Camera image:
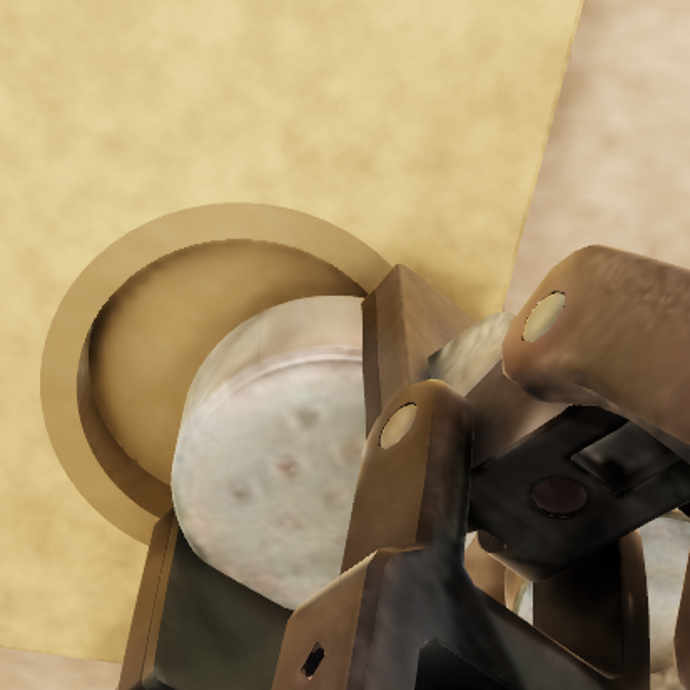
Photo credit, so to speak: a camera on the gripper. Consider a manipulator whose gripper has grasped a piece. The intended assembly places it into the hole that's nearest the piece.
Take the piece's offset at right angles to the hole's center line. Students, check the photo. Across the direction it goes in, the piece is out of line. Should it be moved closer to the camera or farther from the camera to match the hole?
Closer

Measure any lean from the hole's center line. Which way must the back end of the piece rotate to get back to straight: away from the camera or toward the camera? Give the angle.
Toward the camera, 4°
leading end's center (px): (331,427)
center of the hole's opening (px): (242,397)
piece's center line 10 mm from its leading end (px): (331,467)
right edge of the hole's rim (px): (409,406)
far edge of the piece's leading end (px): (321,548)
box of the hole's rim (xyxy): [76, 240, 406, 538]
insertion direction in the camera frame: [-0.05, -0.42, 0.91]
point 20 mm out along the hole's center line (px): (233,469)
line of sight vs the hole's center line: 27°
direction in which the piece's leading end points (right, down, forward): [-0.05, -0.48, 0.88]
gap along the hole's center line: 4.6 mm
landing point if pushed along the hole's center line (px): (331,411)
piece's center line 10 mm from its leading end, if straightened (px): (331,463)
